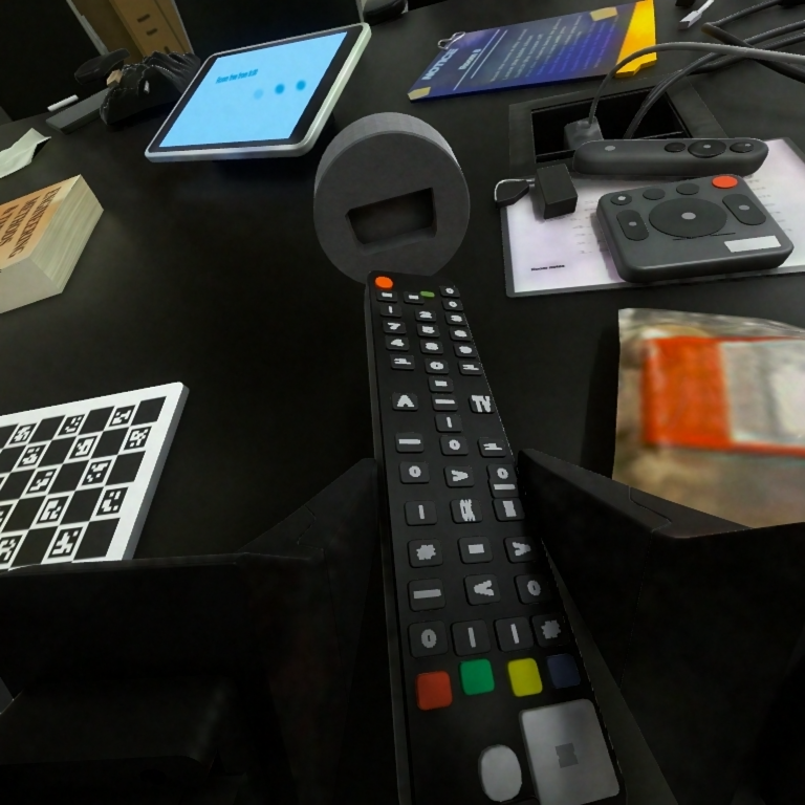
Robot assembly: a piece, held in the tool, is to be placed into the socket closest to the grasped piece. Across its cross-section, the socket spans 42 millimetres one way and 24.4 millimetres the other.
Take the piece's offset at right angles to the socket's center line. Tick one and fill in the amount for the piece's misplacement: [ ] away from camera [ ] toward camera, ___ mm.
Away from camera, 11.9 mm
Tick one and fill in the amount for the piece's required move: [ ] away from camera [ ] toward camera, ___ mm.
Toward camera, 11.9 mm
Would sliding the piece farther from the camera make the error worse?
Yes
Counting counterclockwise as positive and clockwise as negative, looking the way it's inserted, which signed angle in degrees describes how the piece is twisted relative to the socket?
-24°
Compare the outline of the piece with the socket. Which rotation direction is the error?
Clockwise
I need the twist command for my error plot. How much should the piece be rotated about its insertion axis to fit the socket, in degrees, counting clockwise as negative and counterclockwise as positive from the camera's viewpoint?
24°
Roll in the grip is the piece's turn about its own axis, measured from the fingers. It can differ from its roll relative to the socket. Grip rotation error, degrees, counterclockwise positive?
-14°
